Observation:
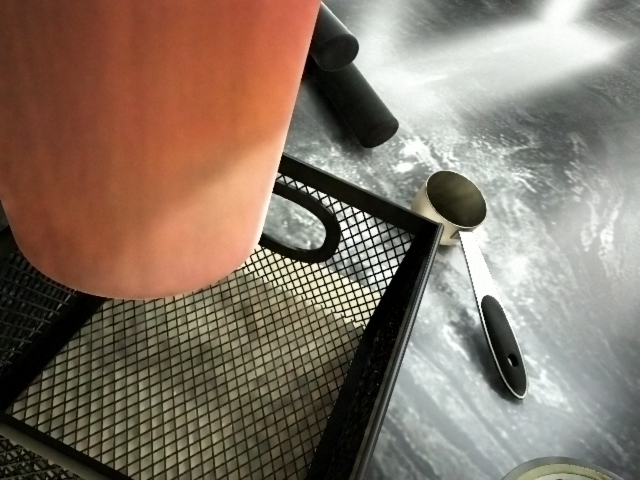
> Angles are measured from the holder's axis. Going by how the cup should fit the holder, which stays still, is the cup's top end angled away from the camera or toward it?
The top end is angled 7.0 degrees away from the camera.
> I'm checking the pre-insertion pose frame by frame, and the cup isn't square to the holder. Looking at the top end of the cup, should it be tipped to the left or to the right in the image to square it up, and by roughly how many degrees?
To the right, about 5.5°
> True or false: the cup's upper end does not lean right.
true
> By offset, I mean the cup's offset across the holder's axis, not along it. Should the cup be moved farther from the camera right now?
No
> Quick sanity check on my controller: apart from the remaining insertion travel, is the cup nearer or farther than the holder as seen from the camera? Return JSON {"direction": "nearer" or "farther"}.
{"direction": "farther"}
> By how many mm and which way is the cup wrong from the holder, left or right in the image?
21 mm left
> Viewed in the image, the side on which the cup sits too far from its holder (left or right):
Left
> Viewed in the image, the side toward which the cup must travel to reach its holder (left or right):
Right
